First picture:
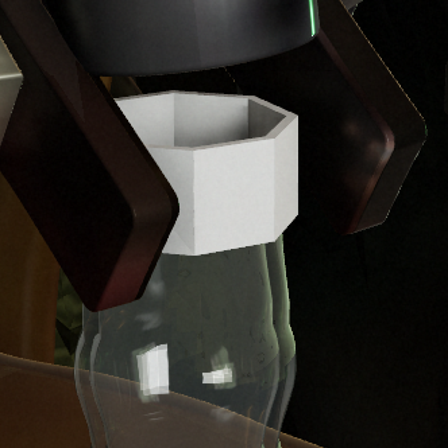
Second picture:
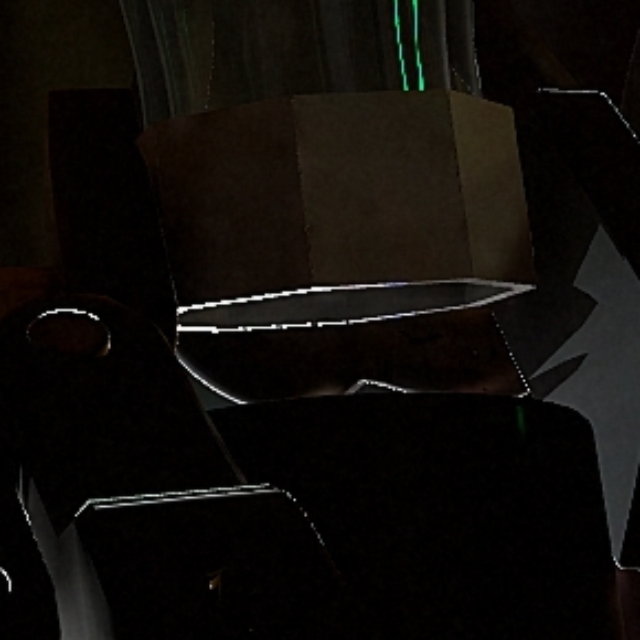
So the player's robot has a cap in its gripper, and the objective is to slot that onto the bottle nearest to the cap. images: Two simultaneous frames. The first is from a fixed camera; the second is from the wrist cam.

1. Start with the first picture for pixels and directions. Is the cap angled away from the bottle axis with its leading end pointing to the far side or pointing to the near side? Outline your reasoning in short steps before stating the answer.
If it were straight, the cap would be seen about 77° from end-on
It's seen about 81° from end-on
Its rear end leans 81 - 77 = 4° to the far side, so its leading end points to the near side
Answer: Near side
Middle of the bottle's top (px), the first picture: [182, 119]
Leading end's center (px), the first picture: [187, 49]
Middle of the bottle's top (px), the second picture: [334, 307]
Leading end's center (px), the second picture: [353, 432]
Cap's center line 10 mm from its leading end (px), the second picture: [365, 568]
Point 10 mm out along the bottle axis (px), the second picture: [350, 440]
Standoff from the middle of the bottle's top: 9.4 mm
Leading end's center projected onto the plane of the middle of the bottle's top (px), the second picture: [338, 307]
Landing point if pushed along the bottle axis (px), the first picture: [187, 119]
